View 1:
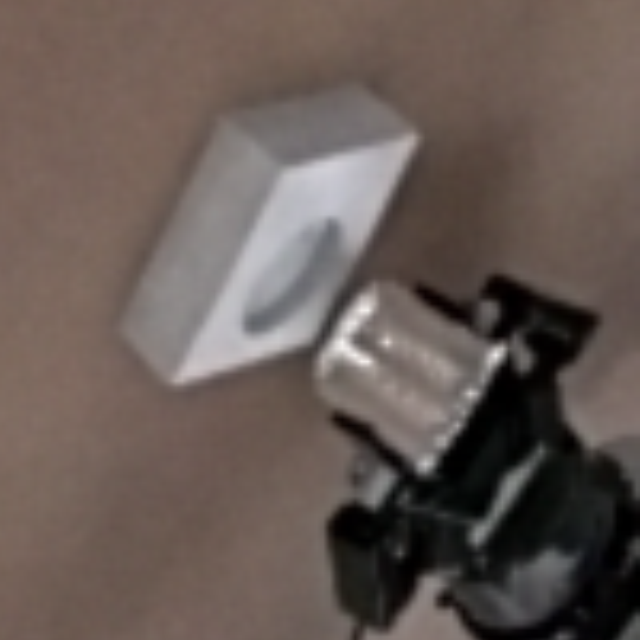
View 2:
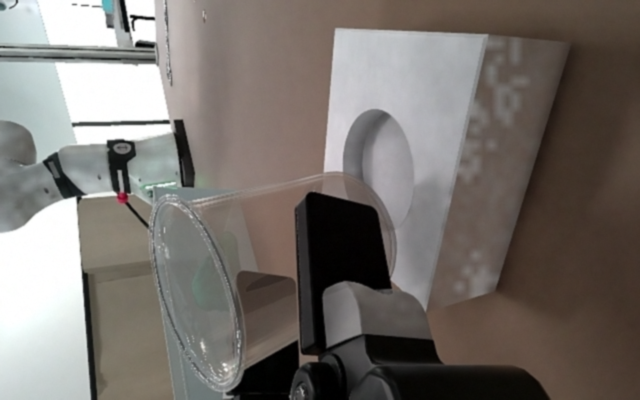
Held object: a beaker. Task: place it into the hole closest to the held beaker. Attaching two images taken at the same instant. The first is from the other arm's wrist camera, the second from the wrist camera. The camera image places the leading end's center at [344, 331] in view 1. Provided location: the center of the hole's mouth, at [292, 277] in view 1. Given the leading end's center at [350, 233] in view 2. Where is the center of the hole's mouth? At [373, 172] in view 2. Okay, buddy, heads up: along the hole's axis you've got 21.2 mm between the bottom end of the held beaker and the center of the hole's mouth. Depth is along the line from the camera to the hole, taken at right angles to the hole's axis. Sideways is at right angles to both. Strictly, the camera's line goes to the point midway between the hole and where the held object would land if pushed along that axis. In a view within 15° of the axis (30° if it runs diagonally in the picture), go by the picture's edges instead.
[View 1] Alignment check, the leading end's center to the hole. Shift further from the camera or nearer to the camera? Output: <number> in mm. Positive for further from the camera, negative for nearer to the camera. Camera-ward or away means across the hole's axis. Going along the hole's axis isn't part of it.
-24.4
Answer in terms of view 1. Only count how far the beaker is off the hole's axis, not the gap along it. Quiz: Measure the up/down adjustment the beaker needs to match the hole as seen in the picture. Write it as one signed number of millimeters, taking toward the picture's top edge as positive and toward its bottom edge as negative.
+0.8 mm
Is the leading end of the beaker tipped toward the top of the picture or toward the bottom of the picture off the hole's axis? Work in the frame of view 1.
Down
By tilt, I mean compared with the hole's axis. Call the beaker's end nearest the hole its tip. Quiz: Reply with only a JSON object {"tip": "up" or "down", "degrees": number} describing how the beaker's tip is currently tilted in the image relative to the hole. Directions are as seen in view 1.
{"tip": "down", "degrees": 9}
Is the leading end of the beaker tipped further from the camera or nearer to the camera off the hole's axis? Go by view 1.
Nearer
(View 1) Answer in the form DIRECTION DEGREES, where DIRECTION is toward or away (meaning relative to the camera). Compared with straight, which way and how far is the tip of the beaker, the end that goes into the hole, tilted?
toward 13
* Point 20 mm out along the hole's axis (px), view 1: [325, 309]
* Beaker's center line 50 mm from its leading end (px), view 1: [445, 398]
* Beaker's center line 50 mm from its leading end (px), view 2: [218, 282]
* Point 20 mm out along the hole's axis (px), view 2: [328, 177]
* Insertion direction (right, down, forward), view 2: [0.90, -0.12, 0.43]
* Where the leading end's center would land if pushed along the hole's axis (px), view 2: [399, 224]
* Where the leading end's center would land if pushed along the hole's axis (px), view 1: [309, 297]
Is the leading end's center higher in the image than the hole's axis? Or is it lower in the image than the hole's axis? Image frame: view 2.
Lower
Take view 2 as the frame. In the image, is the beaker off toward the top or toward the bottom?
Bottom
